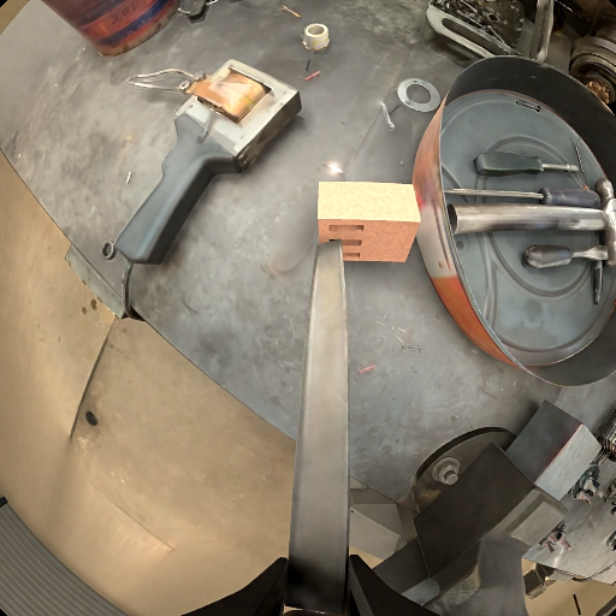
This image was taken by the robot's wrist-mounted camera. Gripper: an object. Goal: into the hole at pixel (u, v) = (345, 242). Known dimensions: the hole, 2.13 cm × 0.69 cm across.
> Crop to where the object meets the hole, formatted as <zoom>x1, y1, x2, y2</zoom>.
<zoom>250, 210, 390, 350</zoom>
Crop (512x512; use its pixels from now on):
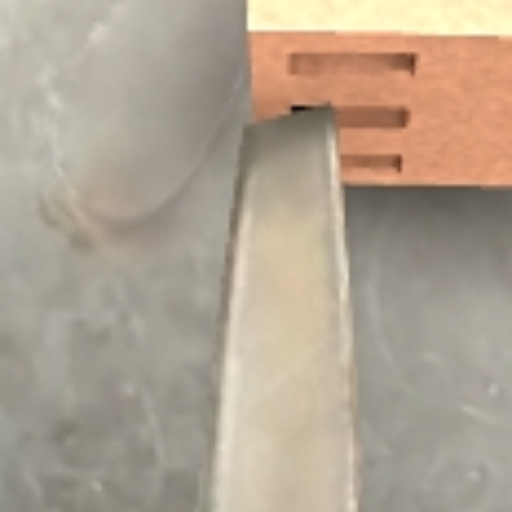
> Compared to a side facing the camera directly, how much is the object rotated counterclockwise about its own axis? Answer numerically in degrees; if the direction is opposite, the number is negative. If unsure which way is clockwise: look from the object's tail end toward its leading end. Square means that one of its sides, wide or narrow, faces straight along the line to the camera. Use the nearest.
21.4
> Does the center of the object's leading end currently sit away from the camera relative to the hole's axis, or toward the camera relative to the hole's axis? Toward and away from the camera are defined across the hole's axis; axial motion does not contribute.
toward
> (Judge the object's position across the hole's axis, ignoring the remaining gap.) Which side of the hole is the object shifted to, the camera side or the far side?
The camera side, 2.4 mm.
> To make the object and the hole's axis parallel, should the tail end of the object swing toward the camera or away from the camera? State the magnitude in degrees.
15.4° away
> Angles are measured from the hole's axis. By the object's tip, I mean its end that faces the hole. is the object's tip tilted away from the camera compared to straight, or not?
yes
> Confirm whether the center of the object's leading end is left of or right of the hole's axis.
left
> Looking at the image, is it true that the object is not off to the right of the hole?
Yes
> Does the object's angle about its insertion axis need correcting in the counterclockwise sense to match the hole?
No.
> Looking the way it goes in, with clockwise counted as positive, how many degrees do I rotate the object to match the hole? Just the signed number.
+20.1
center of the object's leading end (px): (289, 122)
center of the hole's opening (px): (349, 118)
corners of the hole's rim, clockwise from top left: (289, 106), (410, 107), (407, 130), (290, 128)
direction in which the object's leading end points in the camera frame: [0.06, -0.78, 0.62]
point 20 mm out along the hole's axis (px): (351, 213)
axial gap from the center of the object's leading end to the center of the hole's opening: 2.5 mm
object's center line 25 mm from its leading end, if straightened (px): (287, 245)
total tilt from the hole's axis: 15.4°
